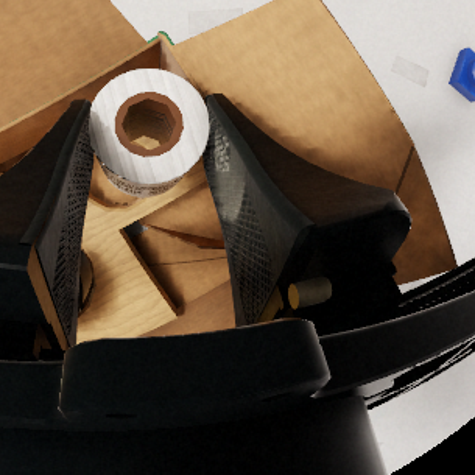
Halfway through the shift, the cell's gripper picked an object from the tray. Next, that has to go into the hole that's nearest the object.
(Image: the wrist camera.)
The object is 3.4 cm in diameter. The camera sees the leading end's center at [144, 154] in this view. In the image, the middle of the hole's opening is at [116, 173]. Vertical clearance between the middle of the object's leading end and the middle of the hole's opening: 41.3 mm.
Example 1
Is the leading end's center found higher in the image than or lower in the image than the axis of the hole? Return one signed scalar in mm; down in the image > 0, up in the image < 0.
-11.8
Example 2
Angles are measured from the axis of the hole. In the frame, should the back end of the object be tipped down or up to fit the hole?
down
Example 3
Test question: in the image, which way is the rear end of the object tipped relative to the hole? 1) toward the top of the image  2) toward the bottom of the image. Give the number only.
1
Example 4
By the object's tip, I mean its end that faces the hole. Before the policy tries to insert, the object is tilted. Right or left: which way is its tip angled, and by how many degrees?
Left, 3 degrees
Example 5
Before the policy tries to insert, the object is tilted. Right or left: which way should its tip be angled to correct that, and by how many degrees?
Right, 3 degrees
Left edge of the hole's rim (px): [76, 172]
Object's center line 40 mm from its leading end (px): [148, 129]
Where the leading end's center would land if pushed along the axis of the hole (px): [146, 149]
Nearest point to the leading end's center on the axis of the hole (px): [106, 184]
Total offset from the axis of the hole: 18.9 mm
